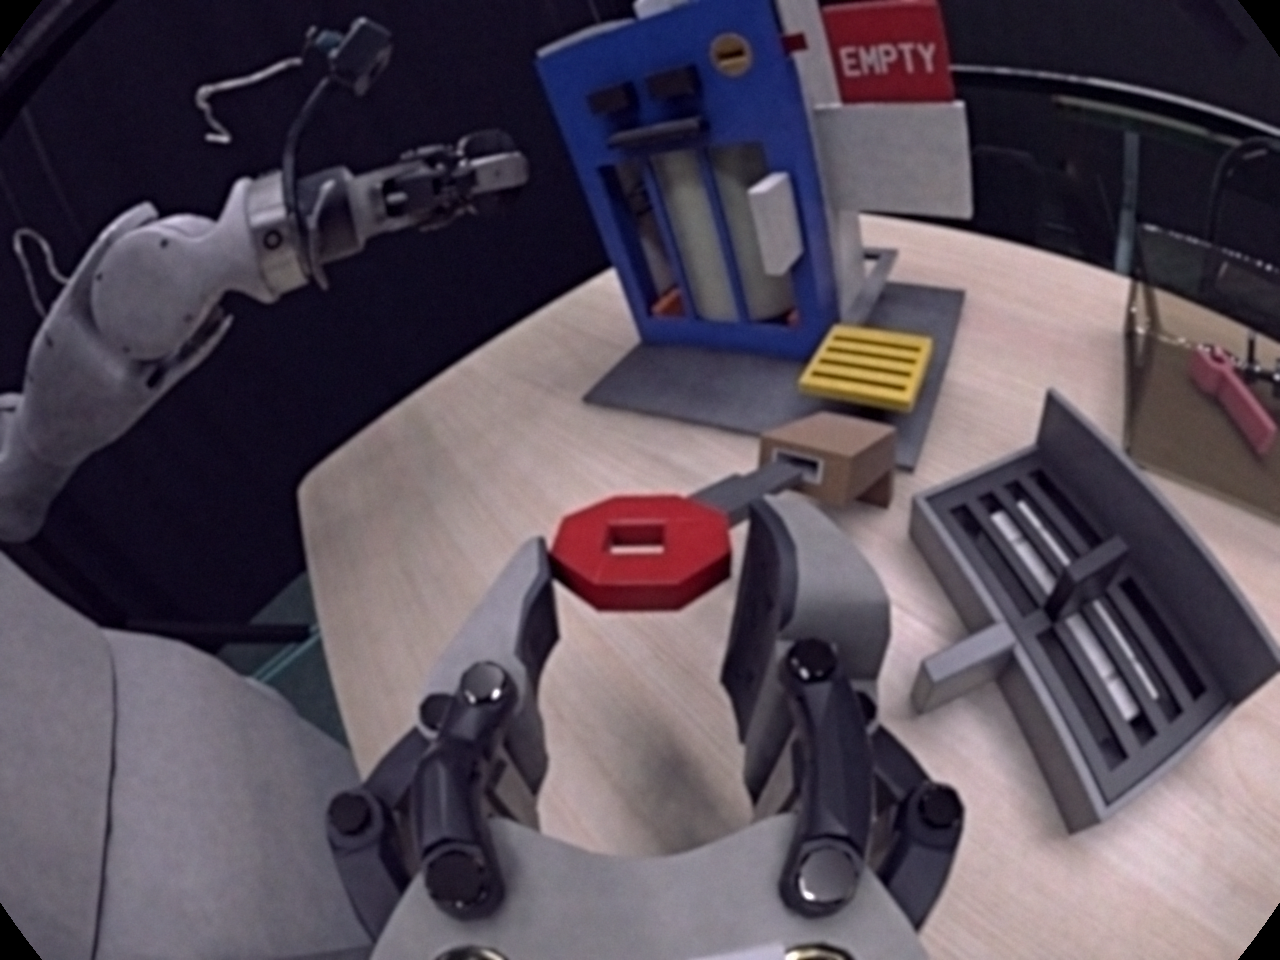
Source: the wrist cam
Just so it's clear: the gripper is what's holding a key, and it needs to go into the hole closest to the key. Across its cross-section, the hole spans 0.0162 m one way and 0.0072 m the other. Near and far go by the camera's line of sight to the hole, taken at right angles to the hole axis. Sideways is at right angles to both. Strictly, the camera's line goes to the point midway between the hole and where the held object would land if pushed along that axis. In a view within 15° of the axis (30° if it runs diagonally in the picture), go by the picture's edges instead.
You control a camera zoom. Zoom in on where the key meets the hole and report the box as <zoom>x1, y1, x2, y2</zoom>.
<zoom>670, 360, 880, 570</zoom>
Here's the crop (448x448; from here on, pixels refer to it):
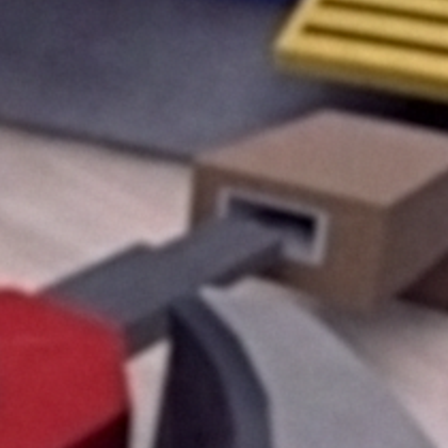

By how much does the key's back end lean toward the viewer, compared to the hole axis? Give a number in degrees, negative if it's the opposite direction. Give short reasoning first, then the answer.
If it were straight, the key would be seen about 30° from end-on
It's seen about 38° from end-on
Its back end leans 38 - 30 = 8° away from the viewer, so its leading end points toward the viewer
Final answer: -8
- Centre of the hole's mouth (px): (270, 225)
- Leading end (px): (258, 232)
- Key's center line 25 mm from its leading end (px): (157, 285)
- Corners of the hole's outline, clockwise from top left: (226, 192), (319, 215), (313, 260), (222, 235)
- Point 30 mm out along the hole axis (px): (173, 275)
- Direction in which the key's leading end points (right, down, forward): [0.74, -0.30, 0.59]
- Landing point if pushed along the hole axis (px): (272, 225)
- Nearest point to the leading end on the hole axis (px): (256, 232)
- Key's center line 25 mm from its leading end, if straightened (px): (176, 274)
